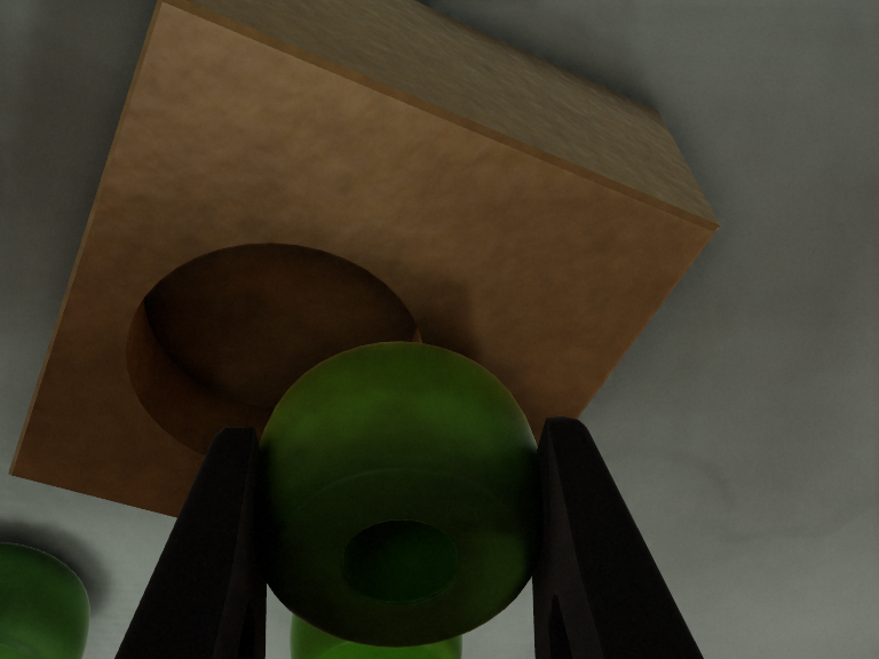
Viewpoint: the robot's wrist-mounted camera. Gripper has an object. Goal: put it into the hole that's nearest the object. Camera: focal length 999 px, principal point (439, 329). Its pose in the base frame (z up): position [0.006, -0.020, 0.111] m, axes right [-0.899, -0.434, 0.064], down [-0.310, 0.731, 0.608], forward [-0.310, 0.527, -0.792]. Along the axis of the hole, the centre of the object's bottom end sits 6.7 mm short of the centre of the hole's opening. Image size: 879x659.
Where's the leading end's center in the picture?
(397, 434)
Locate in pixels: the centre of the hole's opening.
(277, 367)
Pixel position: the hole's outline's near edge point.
(275, 242)
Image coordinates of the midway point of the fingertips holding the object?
(398, 451)
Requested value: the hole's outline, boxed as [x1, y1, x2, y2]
[126, 243, 424, 471]
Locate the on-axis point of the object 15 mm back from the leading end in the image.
(399, 536)
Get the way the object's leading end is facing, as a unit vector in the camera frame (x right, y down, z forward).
[-0.05, -0.55, 0.84]
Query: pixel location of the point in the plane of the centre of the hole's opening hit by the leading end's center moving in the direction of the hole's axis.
(395, 393)
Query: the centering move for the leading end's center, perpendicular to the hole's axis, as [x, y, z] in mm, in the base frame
[13.2, 1.6, 0.0]
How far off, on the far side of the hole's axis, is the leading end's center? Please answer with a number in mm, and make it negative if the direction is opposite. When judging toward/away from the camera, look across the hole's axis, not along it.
3
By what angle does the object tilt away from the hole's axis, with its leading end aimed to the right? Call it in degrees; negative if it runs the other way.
1
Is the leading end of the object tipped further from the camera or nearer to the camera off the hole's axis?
further
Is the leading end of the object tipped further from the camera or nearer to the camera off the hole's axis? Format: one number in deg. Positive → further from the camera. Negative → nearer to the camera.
4
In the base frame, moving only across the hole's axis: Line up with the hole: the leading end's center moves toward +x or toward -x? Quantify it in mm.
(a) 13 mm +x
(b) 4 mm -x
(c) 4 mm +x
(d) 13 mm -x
a
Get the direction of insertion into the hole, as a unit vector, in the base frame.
[0.00, 0.00, -1.00]
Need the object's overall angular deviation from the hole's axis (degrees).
4 deg
